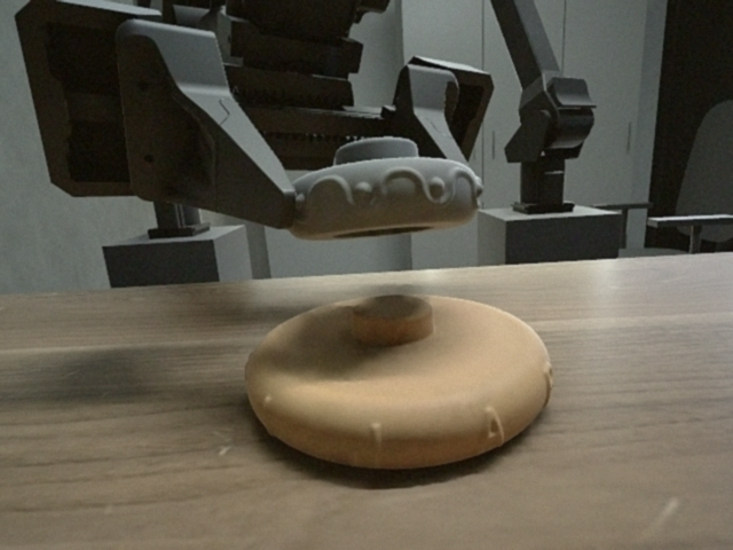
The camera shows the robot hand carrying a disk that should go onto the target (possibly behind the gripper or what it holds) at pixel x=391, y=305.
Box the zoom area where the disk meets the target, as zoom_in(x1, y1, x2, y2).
zoom_in(280, 120, 550, 390)
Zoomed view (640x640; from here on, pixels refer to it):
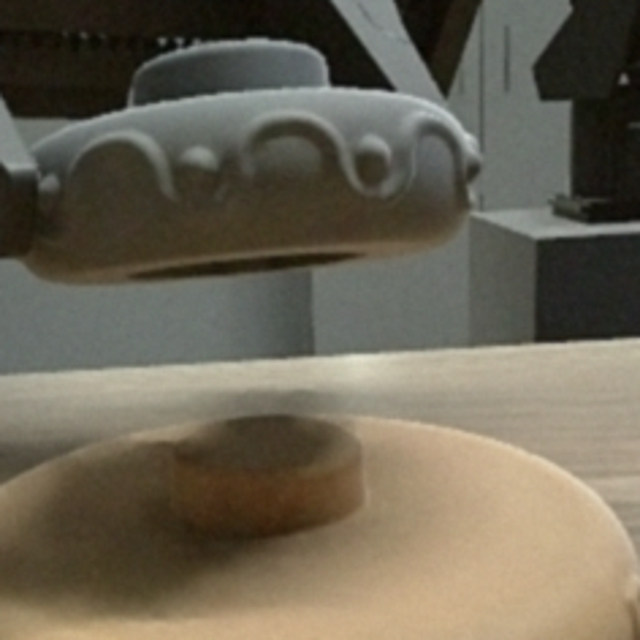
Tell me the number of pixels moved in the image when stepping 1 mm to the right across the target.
7.4
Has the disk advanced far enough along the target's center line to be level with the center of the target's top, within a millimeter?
No
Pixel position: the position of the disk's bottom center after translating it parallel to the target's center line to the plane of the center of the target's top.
(254, 430)
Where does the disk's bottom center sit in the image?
(245, 266)
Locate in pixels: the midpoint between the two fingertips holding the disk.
(281, 218)
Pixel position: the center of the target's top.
(265, 439)
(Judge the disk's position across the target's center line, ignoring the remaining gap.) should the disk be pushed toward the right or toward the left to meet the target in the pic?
toward the right
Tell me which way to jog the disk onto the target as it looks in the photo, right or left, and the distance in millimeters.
Right, 1.4 millimeters
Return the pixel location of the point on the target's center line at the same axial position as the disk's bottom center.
(256, 270)
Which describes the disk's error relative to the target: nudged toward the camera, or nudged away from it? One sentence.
It's nudged away from the camera.
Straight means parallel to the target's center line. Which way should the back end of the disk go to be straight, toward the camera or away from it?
Toward the camera, by 12°.
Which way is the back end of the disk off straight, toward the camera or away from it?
Away from the camera, by 12°.
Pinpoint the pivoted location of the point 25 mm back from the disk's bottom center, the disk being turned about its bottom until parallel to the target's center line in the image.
(234, 70)
